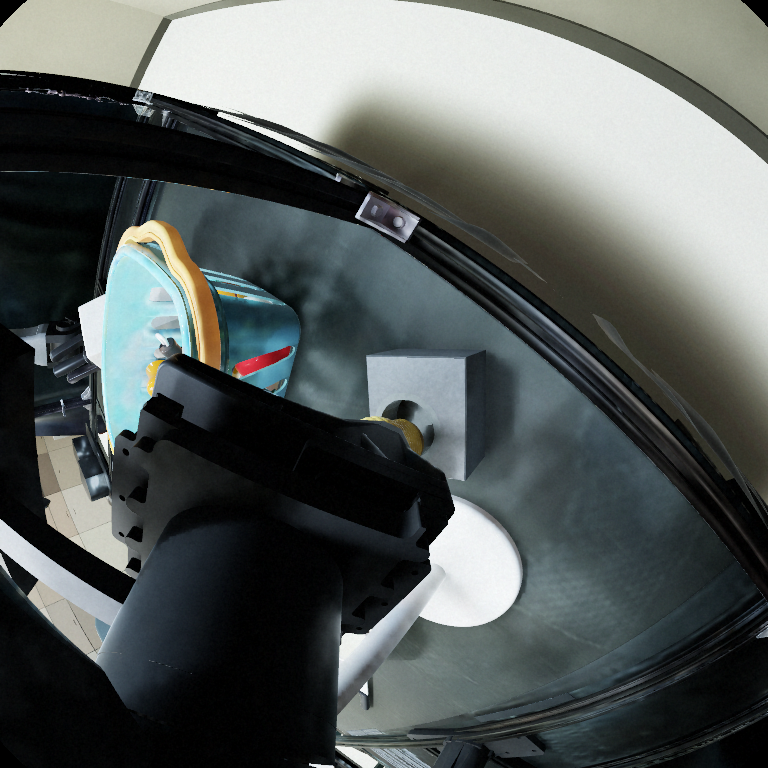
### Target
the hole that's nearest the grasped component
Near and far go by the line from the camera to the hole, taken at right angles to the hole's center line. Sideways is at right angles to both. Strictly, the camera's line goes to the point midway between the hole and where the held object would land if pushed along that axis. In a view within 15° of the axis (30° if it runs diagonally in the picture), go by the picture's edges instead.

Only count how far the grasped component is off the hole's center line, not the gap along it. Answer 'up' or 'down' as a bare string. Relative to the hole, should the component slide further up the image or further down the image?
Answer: up
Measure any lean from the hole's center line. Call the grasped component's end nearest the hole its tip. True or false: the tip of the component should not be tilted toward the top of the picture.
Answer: False
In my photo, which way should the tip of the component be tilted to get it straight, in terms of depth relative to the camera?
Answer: Away from the camera
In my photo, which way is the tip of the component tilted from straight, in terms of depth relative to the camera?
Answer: Toward the camera
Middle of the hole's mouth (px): (406, 429)
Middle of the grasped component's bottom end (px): (407, 441)
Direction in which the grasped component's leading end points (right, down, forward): [0.67, -0.08, 0.74]
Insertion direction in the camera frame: [0.52, -0.18, 0.84]
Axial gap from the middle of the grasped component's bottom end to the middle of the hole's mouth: 3 mm
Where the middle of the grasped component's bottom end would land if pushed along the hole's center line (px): (409, 439)
